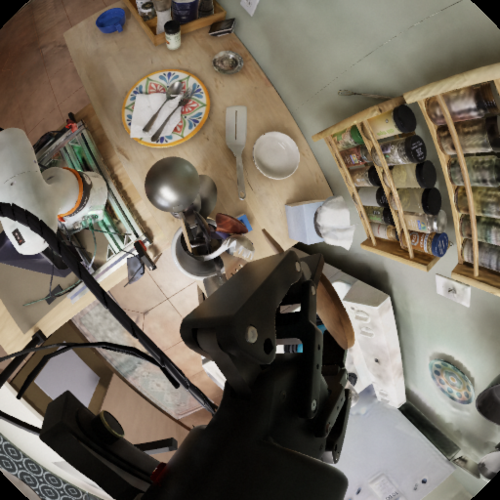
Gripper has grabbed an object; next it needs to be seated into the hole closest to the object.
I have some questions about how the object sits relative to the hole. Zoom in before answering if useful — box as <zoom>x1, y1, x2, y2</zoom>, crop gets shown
<zoom>230, 170, 330, 270</zoom>
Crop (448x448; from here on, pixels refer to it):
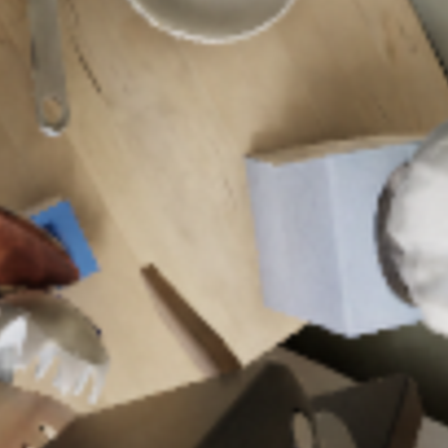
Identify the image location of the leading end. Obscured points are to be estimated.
(156, 290)
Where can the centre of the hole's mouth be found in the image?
(57, 245)
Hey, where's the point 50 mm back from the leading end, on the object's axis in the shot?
(178, 315)
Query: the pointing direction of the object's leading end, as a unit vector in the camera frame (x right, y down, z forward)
[-0.10, -0.25, 0.96]
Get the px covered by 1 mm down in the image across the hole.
1.6
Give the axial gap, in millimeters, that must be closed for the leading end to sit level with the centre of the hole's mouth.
Hard to tell from nearly end-on: probably 191 to 258 mm. A look from the side would help.
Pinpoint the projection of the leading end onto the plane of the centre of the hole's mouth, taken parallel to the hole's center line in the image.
(55, 242)
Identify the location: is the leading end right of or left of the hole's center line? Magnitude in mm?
Hard to tell from this view: probably between 4.0 mm left and 9.0 mm right. I'd look again from closer, or from another side.
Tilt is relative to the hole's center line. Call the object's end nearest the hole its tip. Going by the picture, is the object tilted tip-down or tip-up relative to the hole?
tip-up
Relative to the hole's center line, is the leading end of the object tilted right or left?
Right
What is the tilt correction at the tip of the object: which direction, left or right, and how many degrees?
Left, 7°
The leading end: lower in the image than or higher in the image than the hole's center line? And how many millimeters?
Unclear from this view: probably between 9.0 mm higher and 3.0 mm lower. A closer look or another angle would help.
